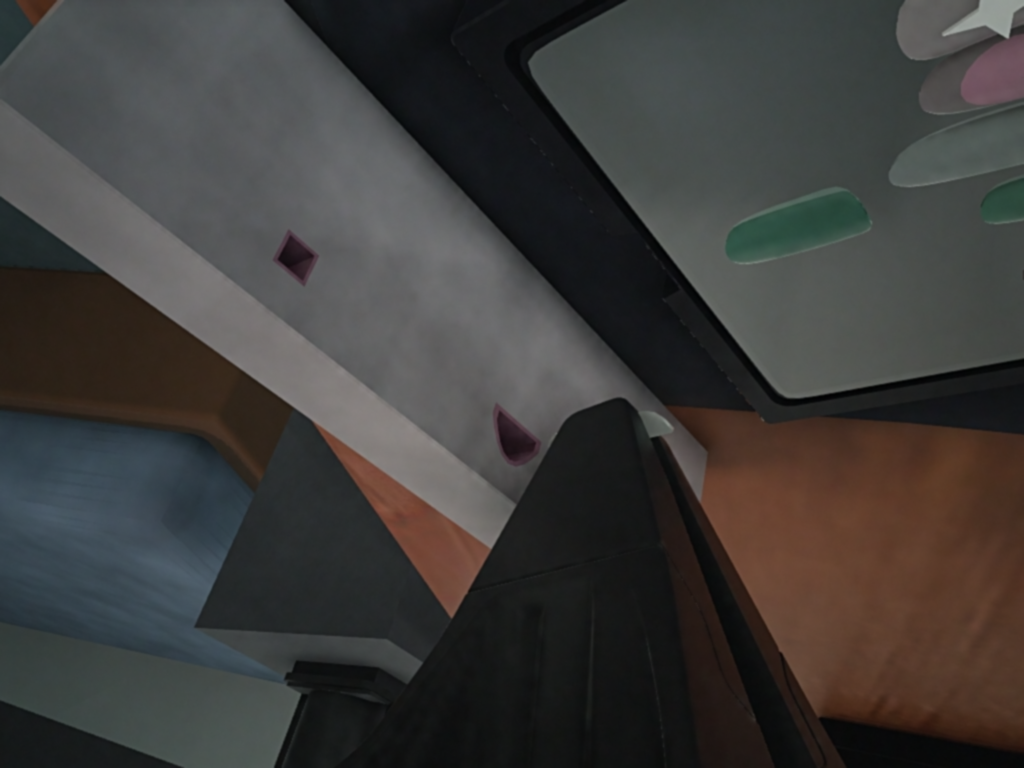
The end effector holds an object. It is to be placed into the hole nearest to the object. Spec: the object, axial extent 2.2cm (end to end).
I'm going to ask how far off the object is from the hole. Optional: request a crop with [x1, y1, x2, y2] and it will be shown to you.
[490, 310, 770, 590]
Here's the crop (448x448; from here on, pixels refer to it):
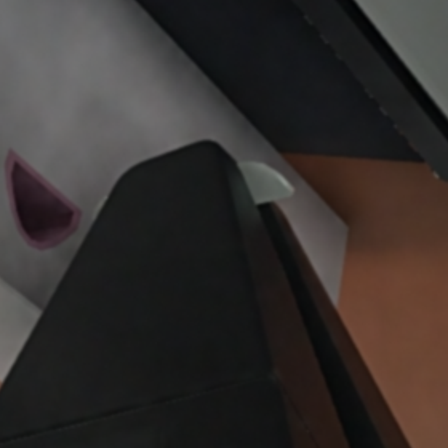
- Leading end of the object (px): (97, 219)
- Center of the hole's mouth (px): (37, 212)
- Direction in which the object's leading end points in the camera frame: [-0.76, 0.19, 0.62]
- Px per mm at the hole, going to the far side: 6.1
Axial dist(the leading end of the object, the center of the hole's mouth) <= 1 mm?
No
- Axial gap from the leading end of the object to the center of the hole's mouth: 7.4 mm
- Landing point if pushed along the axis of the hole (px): (40, 229)
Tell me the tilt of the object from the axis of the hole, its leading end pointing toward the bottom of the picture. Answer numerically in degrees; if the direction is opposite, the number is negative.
1
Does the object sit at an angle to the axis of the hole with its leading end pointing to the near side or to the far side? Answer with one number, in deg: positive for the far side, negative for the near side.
0
